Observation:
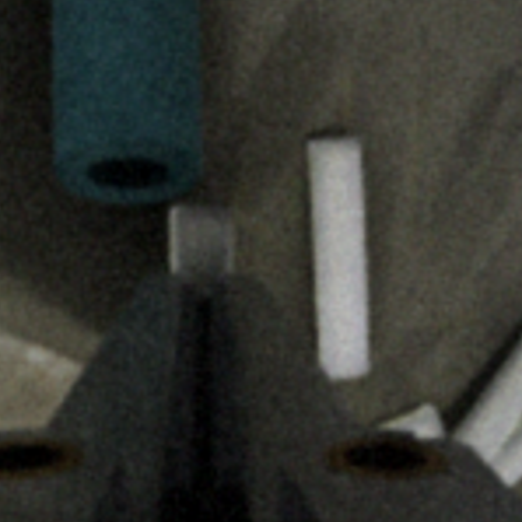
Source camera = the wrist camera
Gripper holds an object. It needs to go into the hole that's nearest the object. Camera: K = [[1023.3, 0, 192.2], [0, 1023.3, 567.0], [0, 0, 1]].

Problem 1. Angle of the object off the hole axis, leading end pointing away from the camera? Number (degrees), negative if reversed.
-20
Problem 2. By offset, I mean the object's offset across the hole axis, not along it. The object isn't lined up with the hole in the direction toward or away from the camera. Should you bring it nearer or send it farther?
Nearer
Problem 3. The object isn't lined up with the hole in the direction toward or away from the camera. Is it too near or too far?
Too far
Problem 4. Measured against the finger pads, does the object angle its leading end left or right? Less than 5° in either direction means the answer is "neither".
neither
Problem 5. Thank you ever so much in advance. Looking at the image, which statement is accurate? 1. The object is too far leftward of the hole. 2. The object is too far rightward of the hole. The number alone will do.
2
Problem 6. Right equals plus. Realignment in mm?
-9 mm
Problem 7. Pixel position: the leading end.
[201, 205]
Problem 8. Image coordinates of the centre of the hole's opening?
[129, 174]
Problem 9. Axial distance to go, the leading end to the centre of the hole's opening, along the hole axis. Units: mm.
4 mm
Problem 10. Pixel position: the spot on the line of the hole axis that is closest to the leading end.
[129, 201]
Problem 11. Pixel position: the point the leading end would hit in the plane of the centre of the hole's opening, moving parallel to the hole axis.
[200, 178]
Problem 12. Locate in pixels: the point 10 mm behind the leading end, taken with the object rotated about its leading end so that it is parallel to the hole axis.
[203, 283]
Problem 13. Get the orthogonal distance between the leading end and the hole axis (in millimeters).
9 mm
